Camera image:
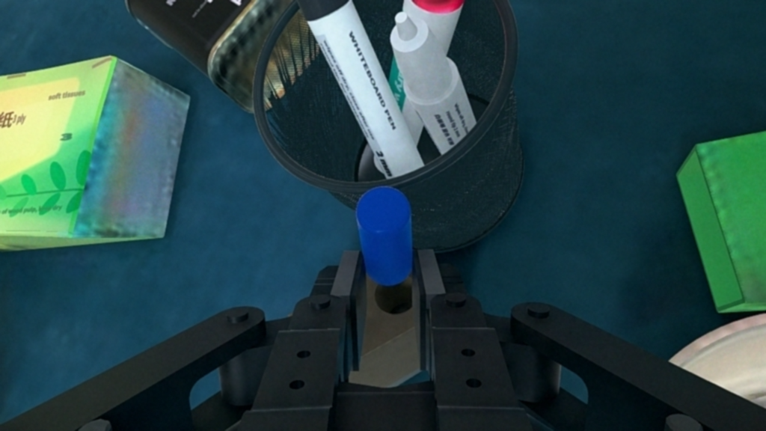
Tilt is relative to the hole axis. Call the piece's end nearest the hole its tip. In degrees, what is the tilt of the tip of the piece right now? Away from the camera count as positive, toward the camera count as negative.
+14.0°

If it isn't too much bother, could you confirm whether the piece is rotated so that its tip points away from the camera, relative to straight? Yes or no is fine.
Yes

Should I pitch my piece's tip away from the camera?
No.

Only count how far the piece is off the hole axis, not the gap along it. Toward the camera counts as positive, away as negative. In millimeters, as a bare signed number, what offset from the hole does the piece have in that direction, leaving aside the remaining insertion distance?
2.7

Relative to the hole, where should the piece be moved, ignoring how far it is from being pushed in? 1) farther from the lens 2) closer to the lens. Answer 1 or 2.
1

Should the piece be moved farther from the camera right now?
Yes

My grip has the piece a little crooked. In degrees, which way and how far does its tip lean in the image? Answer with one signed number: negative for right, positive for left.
4.7°

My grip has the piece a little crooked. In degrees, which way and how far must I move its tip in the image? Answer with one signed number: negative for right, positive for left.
-4.7°

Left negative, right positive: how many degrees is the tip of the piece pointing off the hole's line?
-4.7°

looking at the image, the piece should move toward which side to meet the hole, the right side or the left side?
the left side

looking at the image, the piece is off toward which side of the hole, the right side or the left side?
the right side

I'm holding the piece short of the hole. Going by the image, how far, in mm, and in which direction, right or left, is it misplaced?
1.2 mm, right
